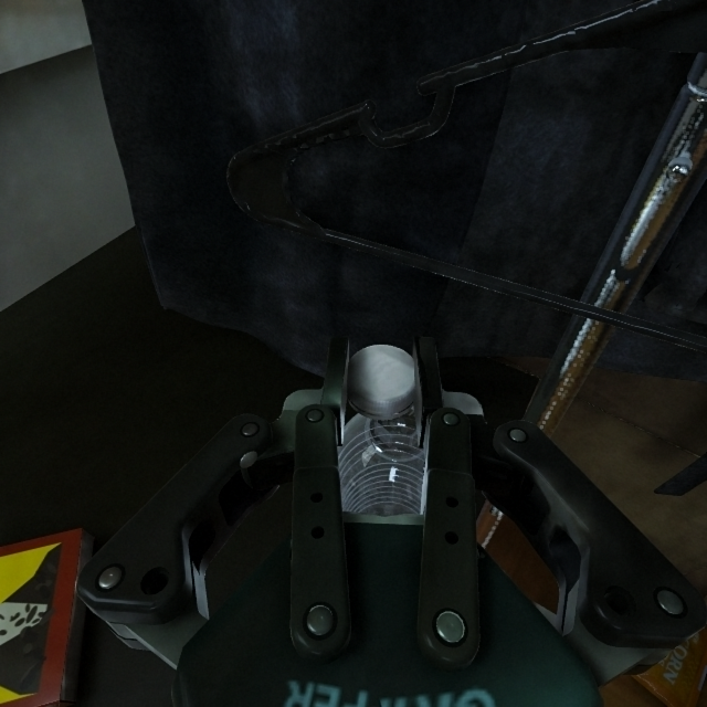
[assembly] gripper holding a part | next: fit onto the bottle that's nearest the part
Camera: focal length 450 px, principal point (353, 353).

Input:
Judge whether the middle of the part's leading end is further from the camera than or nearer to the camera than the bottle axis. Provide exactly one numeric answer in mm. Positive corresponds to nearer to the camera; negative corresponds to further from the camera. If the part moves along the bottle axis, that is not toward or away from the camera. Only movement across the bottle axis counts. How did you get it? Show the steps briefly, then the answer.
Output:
Lower end at (381, 389), bottle at (400, 414)
Gap along the axis ≈ 12.7 mm
Pushed straight on, it lands at (381, 407)
Its miss has a component of 5.5 px further from the camera
Scale that way ≈ 2.05 px/mm
Offset = 5.5 / 2.05 = 2.7 mm
Final answer: -2.7
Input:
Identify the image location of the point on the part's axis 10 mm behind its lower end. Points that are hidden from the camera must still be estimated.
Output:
(382, 374)
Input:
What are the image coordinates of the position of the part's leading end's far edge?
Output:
(383, 361)
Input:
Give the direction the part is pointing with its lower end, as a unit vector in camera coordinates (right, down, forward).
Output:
[0.03, 0.64, 0.76]
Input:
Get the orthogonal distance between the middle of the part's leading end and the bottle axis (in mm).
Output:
8.6 mm
